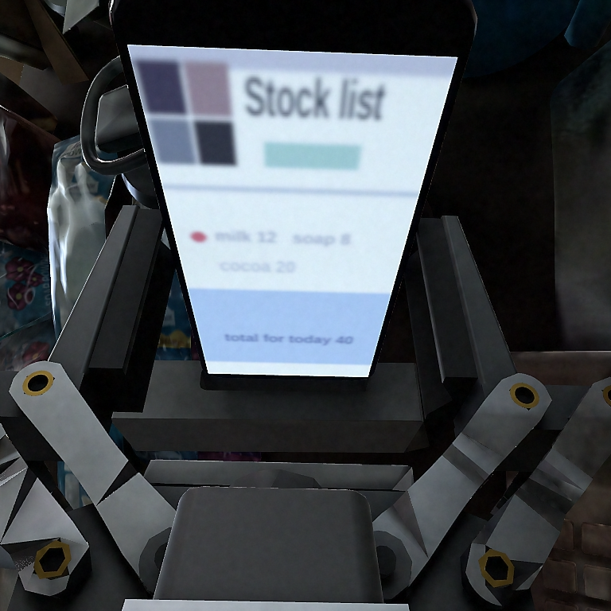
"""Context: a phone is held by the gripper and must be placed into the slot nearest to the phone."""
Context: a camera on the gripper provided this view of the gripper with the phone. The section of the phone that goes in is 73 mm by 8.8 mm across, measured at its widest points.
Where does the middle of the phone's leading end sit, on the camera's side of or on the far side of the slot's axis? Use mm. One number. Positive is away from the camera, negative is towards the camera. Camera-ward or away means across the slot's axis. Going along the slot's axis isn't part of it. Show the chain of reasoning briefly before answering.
Leading end at x=288, y=372, slot at x=286, y=379
Gap along the axis ≈ 3.3 mm
Pushed straight in, it lands at x=288, y=375
Its miss has a component of 4.0 px away from the camera
Scale that way ≈ 2.1 px/mm
Offset = 4.0 / 2.1 = 1.9 mm
=> 1.9

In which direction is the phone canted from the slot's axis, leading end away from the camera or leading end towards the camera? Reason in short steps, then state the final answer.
If it were straight, the phone would be seen about 25° from end-on
It's seen about 29° from end-on
Its tail end leans 29 - 25 = 4° away from the camera, so its leading end points towards the camera
=> Towards

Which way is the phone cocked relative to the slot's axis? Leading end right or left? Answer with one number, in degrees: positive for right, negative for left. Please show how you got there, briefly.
Leading end at x=288, y=372
50 mm back along its center line: x=289, y=304
If it were straight, that would be at x=288, y=312
The difference has a component of 1.1 px right
At about 2.83 px/mm, that's 1.1 / 2.83 = 0.4 mm
Its tail end leans asin(0.4 / 50) = 0° that way
=> 0

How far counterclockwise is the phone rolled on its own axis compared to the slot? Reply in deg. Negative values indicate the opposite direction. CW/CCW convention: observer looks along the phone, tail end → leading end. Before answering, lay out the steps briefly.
Across its leading end, its midline runs from x=212, y=370 to x=364, y=374
Matched to the slot, that would run from x=212, y=371 to x=363, y=373
So it's rolled about 1° clockwise
=> -1

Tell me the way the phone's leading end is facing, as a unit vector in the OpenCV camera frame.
[-0.03, 0.59, 0.81]
